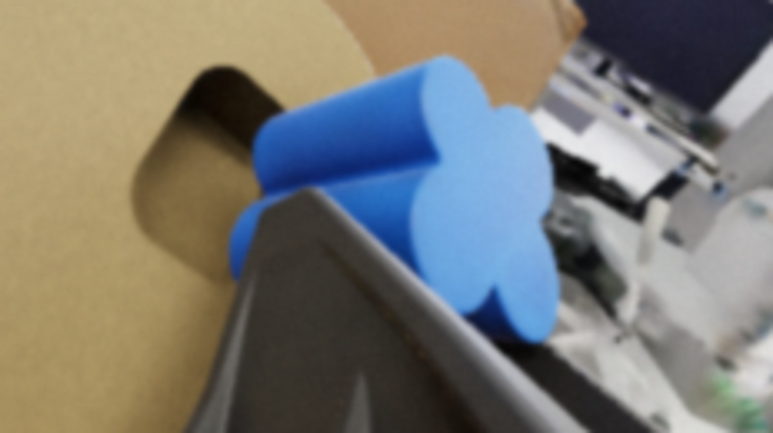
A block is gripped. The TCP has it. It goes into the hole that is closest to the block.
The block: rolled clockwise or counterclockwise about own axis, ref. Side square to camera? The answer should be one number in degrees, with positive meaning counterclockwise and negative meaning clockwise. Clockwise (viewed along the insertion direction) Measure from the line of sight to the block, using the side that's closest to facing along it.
-23
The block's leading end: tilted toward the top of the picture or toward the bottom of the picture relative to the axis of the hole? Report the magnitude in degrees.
Down, 1°
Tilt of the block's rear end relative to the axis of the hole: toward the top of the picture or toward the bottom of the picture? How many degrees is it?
Up, 1°
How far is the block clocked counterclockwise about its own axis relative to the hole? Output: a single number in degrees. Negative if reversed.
14
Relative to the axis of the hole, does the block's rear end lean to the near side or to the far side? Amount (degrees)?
Near side, 1°
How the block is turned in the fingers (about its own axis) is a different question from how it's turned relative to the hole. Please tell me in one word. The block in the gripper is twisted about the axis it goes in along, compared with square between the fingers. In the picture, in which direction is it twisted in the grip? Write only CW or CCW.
CCW
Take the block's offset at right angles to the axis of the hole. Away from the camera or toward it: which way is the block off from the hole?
away
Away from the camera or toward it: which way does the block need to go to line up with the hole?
toward
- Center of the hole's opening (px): [242, 179]
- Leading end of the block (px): [315, 218]
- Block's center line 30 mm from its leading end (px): [439, 202]
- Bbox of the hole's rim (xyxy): [106, 45, 336, 323]
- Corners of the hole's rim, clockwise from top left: [216, 45], [336, 155], [271, 323], [106, 212]
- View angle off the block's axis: 42°
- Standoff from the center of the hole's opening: 5.3 mm
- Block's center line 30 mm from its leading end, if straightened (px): [442, 206]
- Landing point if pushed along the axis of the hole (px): [297, 220]
